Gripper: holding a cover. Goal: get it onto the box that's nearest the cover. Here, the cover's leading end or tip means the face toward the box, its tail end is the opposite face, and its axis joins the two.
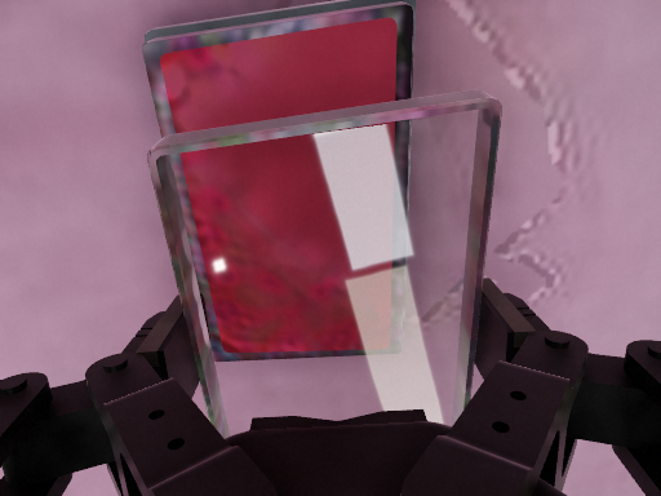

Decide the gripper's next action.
Tilt the cover's tail end 3 deg away from the camera, pivoting on its leading end. Shift the cover 13.6 mm left and 17.5 mm towards the camera. Then slide it straight on.

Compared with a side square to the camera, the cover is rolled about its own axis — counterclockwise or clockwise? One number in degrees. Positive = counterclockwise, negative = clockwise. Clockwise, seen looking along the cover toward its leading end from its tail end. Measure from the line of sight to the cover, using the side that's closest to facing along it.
1

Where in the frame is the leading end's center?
[332, 321]

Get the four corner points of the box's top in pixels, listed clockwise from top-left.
[128, 22], [416, 5], [403, 355], [211, 364]

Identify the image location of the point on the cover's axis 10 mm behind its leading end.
[333, 343]

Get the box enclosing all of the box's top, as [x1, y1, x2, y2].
[128, 5, 416, 364]

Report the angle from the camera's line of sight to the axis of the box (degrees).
28 deg

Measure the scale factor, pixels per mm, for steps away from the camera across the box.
2.7

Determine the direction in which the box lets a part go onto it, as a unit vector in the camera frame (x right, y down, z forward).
[-0.01, -0.51, 0.86]

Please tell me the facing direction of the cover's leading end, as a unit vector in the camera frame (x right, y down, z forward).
[-0.02, -0.47, 0.88]

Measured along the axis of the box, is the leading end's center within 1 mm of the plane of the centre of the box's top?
No

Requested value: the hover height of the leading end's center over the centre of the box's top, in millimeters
29.5 mm

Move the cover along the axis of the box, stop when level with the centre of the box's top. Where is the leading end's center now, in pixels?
[331, 267]

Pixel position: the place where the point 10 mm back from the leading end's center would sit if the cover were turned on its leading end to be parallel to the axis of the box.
[333, 345]
